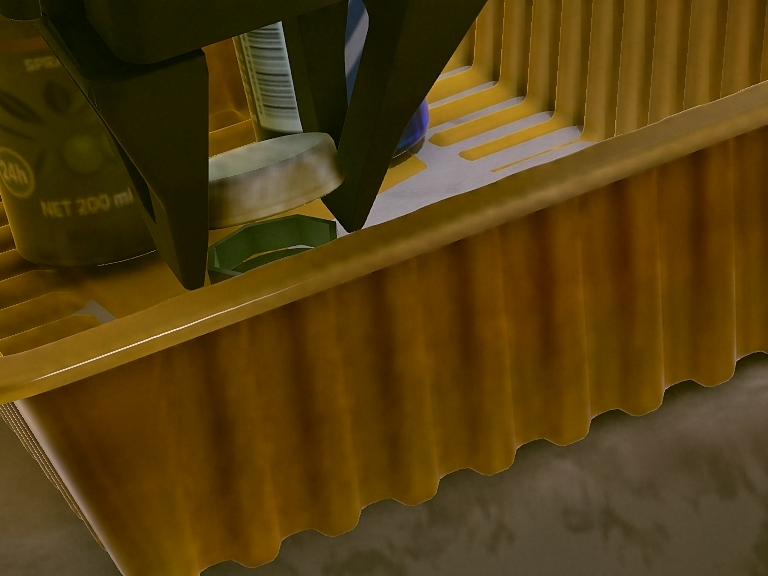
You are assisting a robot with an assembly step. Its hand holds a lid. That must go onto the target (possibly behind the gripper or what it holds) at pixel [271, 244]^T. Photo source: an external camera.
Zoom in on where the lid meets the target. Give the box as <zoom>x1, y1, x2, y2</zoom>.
<zoom>140, 70, 430, 360</zoom>
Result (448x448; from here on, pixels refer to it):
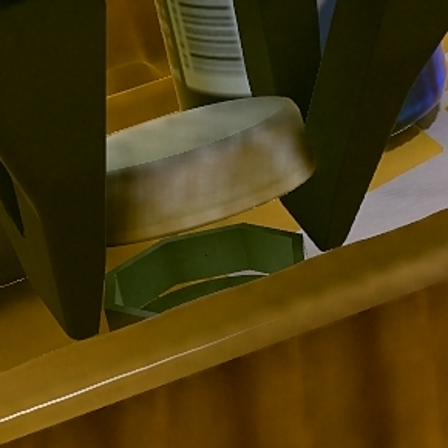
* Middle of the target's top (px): [203, 269]
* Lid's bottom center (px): [191, 205]
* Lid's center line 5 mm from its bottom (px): [180, 167]
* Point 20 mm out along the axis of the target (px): [168, 123]
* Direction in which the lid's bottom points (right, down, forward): [0.28, 0.94, 0.22]
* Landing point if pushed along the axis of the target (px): [208, 275]
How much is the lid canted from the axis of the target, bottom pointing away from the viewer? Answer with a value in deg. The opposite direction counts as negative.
-11
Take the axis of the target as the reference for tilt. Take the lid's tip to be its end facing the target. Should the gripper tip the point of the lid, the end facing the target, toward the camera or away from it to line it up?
Away from it
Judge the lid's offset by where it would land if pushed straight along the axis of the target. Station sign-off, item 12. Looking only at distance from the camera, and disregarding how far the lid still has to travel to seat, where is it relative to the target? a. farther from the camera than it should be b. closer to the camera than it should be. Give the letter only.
b
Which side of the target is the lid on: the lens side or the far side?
the lens side
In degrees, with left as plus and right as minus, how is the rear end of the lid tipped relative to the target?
+3°
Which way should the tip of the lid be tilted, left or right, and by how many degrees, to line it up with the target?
Left, 3 degrees
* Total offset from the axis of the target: 2.3 mm
